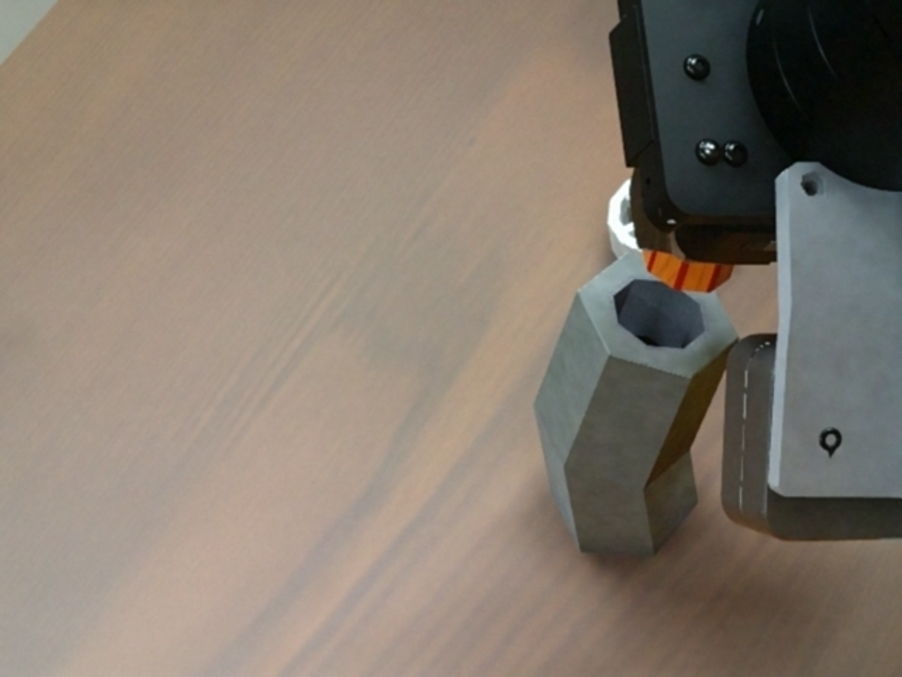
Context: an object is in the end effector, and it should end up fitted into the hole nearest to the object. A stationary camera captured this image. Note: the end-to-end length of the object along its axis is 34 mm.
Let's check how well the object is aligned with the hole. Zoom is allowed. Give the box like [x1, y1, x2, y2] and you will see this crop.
[580, 170, 800, 390]
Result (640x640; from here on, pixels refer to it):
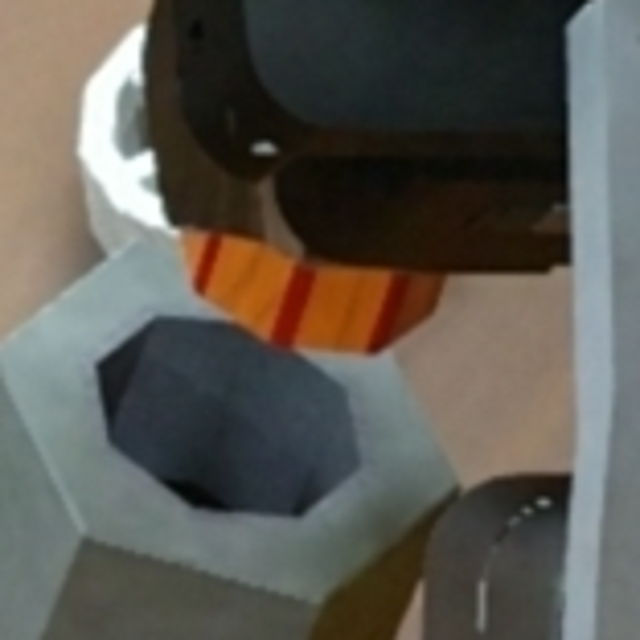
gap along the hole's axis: 19.9 mm
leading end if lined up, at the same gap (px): (294, 255)
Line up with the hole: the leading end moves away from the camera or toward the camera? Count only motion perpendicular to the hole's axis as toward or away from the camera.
away
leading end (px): (304, 272)
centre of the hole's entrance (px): (227, 415)
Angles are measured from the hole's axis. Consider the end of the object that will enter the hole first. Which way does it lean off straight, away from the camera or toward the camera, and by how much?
Toward the camera, 6°
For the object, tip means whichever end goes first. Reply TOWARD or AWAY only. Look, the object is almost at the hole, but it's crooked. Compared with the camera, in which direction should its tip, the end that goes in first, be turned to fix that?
AWAY
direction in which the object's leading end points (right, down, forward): [-0.22, 0.75, 0.63]
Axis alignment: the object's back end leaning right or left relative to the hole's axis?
left
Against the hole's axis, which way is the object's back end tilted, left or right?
left
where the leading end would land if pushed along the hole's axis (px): (237, 432)
